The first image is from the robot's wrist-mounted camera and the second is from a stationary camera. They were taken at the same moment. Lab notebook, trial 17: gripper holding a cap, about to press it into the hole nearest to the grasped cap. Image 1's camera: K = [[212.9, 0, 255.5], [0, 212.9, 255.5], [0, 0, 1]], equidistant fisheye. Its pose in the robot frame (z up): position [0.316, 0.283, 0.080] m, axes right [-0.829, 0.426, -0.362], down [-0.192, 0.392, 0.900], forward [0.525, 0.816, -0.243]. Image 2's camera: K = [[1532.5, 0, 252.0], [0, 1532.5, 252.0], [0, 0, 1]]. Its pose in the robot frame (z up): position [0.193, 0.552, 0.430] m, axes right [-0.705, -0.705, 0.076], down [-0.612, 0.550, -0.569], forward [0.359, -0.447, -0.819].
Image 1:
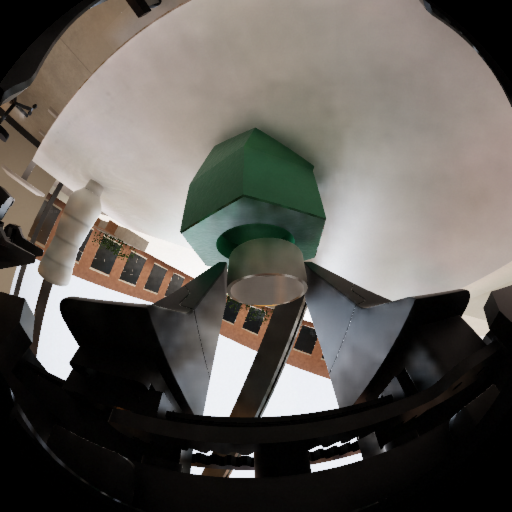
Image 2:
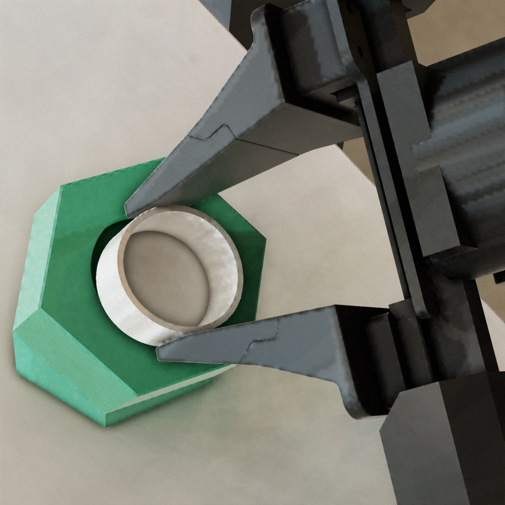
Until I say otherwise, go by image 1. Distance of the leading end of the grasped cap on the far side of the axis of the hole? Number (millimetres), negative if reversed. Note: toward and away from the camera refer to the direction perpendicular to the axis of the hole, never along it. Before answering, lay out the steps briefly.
Image 1: leading end at (266, 258), hole at (255, 246)
Image 2: leading end at (154, 287), hole at (157, 272)
Let g be the gap along the axis, d the offset away from image 1's camera, and s the offset to the right in image 1
s ≈ 5.1 mm
In image 1 it looks 6.1 mm out along the axis: 0.87 g + 0.48 d - 0.01 s = 6.1
In image 2 it looks -3.4 mm out along the axis: 0.4 g - 0.85 d - 0.35 s = -3.4
Solving: g = 4.8 mm, d = 4.1 mm
Answer: 4.1

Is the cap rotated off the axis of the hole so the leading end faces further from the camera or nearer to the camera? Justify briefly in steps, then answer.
Leading end at (266, 258)
10 mm back along its center line: (266, 275)
If it were straight, that would be at (267, 276)
The difference has a component of 0.8 px nearer to the camera
At about 0.73 px/mm, that's 0.8 / 0.73 = 1.1 mm
Its tail end leans asin(1.1 / 10) = 6° that way, so its leading end points further from the camera
Answer: Further

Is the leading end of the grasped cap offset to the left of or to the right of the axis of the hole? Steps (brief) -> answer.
Leading end at (266, 258), hole at (255, 246)
Gap along the axis ≈ 4.8 mm
Pushed straight in, it lands at (265, 249)
Its miss has a component of 9.9 px to the right
Scale that way ≈ 1.93 px/mm
Offset = 9.9 / 1.93 = 5.1 mm
Answer: Right
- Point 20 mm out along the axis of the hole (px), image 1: (257, 283)
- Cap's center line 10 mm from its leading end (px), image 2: (168, 278)
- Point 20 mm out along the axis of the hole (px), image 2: (179, 255)
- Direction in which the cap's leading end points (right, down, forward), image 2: [-0.46, 0.29, 0.84]
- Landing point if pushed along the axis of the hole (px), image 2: (149, 291)

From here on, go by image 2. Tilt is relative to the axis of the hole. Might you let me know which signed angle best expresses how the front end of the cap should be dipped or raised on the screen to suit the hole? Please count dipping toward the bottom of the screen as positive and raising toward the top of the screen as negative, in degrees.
-3°
